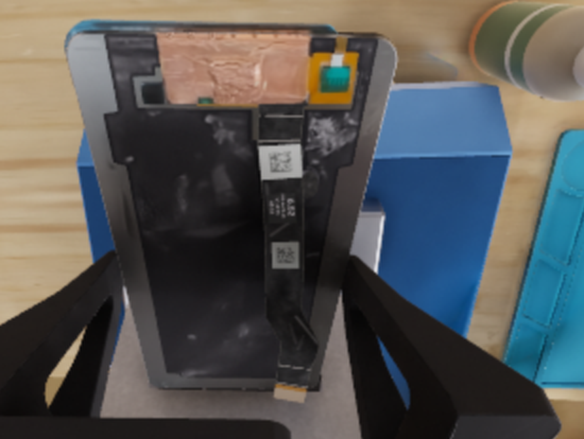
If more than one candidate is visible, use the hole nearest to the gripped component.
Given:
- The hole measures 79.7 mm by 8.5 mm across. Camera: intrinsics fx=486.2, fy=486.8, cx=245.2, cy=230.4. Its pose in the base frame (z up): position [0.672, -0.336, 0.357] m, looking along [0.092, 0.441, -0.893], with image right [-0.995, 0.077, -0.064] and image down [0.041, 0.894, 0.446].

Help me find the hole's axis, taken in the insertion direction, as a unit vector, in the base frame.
[0.04, 0.95, -0.31]
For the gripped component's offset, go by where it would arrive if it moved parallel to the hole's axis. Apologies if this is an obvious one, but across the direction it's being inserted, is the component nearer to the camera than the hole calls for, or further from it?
nearer
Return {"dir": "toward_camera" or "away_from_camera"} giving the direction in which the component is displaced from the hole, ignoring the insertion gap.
{"dir": "toward_camera"}
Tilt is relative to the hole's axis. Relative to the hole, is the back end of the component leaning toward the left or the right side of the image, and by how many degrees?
Toward the right side, 4 degrees
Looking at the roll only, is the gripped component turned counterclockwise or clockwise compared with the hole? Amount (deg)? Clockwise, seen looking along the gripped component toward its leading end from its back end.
2 degrees counterclockwise
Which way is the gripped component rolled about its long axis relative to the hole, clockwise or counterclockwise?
Counterclockwise
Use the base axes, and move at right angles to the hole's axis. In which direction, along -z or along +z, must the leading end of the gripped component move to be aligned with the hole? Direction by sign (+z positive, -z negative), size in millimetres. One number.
-4.5
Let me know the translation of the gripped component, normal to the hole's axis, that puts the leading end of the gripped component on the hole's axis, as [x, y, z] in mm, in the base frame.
[0.1, -1.5, -4.5]
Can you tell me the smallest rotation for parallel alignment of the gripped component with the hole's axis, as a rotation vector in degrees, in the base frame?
[0, 1, 4]
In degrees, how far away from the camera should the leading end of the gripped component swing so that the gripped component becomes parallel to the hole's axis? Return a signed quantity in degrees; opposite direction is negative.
-1
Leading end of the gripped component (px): (233, 386)
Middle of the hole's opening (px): (234, 381)
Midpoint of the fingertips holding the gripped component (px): (233, 266)
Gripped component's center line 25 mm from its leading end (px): (233, 356)
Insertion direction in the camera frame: [0.06, 0.71, 0.70]
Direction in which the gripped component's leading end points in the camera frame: [-0.02, 0.71, 0.70]
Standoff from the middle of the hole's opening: 4.7 mm
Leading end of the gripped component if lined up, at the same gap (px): (233, 376)
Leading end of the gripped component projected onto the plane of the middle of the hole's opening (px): (233, 391)
